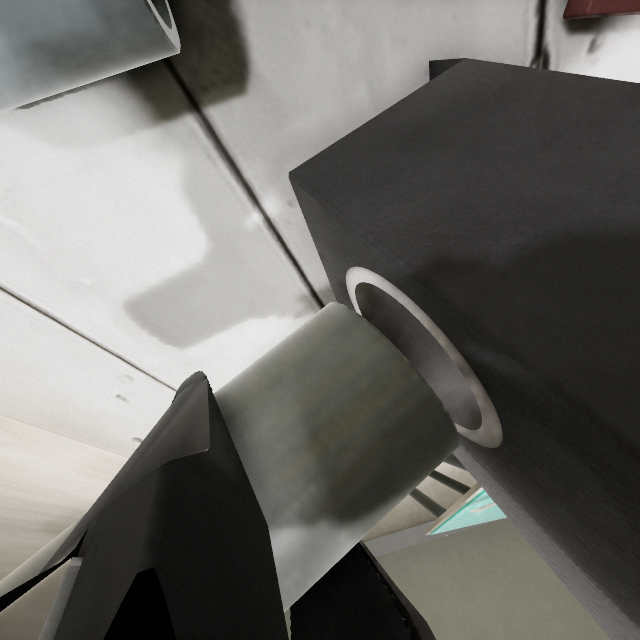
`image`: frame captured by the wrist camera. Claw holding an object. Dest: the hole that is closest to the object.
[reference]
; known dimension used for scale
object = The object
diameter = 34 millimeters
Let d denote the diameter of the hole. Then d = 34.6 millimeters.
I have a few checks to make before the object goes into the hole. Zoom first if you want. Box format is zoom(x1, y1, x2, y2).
zoom(220, 230, 600, 610)
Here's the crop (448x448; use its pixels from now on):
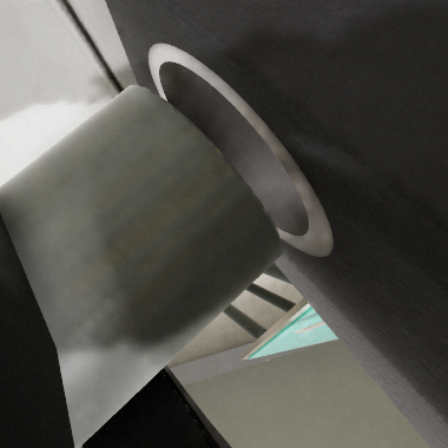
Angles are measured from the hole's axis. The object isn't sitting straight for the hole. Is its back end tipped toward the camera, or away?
Toward
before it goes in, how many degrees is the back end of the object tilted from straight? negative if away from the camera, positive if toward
+2°
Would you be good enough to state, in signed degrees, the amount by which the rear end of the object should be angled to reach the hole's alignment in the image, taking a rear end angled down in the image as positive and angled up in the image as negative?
-4°
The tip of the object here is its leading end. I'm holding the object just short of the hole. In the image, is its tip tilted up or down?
Up
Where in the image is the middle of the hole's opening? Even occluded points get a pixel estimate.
(220, 145)
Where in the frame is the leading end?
(194, 165)
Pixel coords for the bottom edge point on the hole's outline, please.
(293, 235)
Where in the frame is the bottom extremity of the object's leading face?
(272, 253)
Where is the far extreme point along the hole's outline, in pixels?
(204, 157)
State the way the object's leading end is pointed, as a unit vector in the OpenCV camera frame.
[0.78, -0.61, 0.13]
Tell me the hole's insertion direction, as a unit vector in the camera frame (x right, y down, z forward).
[0.81, -0.57, 0.08]
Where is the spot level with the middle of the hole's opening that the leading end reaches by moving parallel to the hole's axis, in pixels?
(222, 144)
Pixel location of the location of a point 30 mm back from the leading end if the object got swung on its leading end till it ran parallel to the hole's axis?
(43, 277)
